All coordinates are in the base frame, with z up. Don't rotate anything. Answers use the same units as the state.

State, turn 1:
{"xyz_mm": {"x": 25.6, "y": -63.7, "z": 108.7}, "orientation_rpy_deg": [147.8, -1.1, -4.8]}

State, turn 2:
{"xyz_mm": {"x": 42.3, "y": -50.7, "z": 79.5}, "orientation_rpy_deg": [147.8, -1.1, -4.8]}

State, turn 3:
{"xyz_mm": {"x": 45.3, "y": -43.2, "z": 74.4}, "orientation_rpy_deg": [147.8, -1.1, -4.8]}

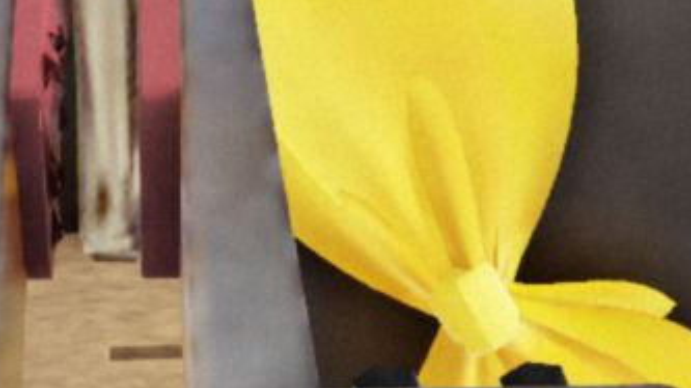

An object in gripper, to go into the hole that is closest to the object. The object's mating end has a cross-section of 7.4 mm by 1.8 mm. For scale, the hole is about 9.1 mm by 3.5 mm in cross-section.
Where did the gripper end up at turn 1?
{"x": 25.6, "y": -63.7, "z": 108.7}

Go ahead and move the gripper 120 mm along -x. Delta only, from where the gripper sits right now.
{"x": -120.0, "y": 0.0, "z": 0.0}
